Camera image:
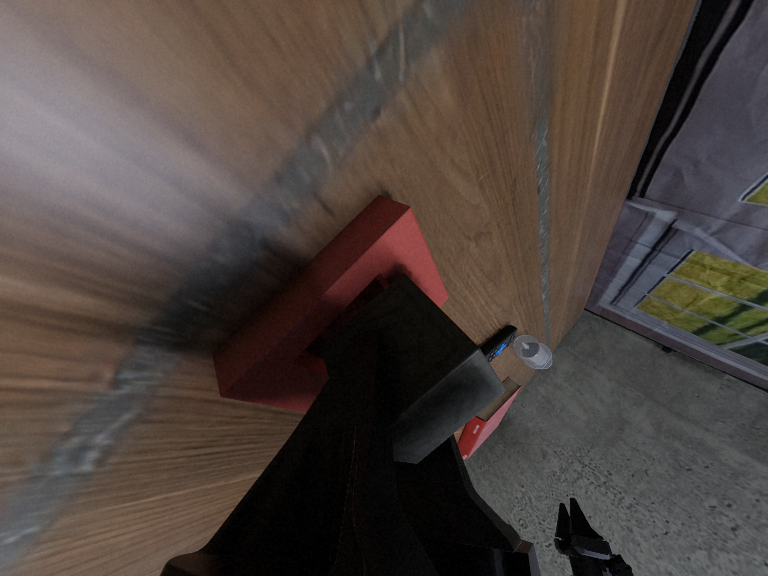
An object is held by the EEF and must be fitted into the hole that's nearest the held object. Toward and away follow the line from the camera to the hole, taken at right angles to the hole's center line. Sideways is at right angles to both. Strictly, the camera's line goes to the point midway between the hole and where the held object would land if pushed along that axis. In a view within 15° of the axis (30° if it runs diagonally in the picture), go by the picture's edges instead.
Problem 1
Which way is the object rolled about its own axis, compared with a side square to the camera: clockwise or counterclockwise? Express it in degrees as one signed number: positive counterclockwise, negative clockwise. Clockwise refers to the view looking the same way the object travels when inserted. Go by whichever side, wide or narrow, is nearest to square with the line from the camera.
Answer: +11
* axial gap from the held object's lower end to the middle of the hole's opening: 9 mm

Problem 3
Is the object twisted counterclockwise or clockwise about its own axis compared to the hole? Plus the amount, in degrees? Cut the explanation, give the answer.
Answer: 3° counterclockwise

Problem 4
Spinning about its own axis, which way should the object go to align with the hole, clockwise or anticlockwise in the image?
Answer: It should go clockwise.
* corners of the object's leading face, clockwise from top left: (318,346), (403,271), (441,320), (374,377)
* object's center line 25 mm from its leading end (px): (409,365)
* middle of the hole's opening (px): (364,337)

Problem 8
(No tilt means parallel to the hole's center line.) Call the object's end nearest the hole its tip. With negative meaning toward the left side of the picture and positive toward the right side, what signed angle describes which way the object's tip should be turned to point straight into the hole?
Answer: -10°

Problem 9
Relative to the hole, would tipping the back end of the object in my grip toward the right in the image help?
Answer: Yes
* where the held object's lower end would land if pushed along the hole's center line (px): (377,322)
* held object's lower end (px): (387,331)

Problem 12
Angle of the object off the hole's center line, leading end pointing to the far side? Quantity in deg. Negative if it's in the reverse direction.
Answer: +6

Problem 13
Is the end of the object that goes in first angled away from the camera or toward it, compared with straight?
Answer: away
